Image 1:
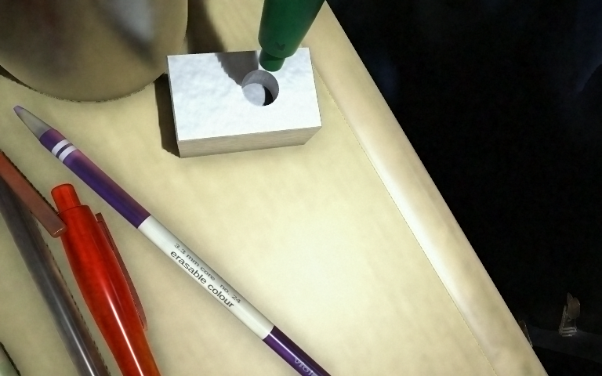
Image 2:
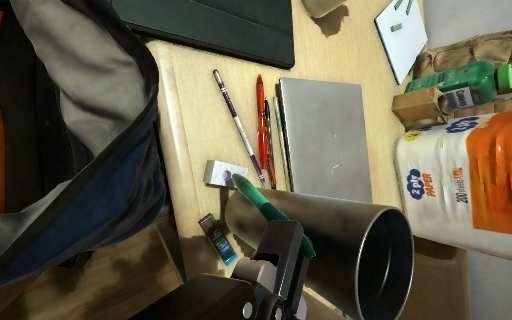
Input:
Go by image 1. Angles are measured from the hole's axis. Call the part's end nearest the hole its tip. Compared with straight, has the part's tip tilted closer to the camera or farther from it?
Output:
Closer to the camera.
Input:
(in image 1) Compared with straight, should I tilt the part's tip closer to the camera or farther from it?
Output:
Farther from the camera.
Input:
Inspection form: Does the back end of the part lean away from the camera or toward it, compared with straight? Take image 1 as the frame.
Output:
The back end leans 17° away from the camera.
